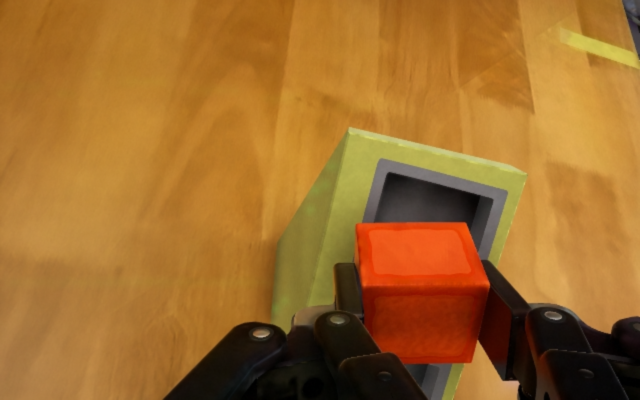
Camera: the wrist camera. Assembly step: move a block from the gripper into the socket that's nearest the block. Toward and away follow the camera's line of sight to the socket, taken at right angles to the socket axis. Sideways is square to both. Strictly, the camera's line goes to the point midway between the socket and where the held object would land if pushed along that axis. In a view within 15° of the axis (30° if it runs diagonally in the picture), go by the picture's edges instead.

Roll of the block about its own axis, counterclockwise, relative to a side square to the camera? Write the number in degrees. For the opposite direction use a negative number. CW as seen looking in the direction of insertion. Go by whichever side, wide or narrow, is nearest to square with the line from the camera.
-14
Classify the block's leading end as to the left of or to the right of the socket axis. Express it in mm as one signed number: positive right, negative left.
-10.0
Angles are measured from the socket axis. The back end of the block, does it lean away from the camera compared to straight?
Yes
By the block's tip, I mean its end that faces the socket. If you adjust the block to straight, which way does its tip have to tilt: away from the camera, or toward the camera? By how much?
Away from the camera, 24 degrees
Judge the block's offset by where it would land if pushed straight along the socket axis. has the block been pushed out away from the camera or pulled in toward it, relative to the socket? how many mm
pushed out away from the camera, 0.8 mm
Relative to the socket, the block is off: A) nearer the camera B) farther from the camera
B
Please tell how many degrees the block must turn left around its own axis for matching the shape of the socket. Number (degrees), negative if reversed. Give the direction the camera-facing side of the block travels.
-13
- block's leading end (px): [406, 262]
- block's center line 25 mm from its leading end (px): [418, 318]
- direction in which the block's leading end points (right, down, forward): [-0.02, -0.60, 0.80]
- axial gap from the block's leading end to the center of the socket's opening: 16.6 mm
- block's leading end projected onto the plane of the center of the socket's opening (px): [401, 247]
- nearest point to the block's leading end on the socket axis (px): [432, 250]
